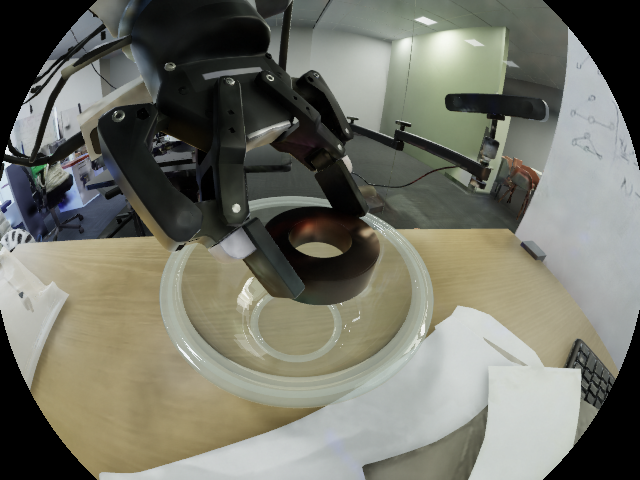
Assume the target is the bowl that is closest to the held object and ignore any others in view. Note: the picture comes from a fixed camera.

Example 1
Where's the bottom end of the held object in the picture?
(318, 261)
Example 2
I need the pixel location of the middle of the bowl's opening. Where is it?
(297, 255)
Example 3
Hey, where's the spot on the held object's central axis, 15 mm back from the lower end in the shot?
(320, 241)
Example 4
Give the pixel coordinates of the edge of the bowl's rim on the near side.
(284, 383)
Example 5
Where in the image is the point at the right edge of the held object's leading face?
(372, 263)
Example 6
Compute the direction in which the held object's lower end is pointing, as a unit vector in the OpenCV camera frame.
[-0.08, 0.79, 0.61]
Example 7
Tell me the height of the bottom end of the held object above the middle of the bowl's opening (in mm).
4.1 mm
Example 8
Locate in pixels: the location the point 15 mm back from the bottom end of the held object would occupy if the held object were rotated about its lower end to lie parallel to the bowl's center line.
(320, 240)
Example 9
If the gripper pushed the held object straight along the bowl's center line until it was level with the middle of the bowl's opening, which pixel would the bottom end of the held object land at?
(317, 266)
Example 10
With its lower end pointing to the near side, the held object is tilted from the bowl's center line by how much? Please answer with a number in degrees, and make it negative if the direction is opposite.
-1
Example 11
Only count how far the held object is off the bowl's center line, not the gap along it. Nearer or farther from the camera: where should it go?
farther
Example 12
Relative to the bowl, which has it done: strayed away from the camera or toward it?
toward
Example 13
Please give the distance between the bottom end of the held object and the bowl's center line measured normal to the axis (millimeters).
15.2 mm
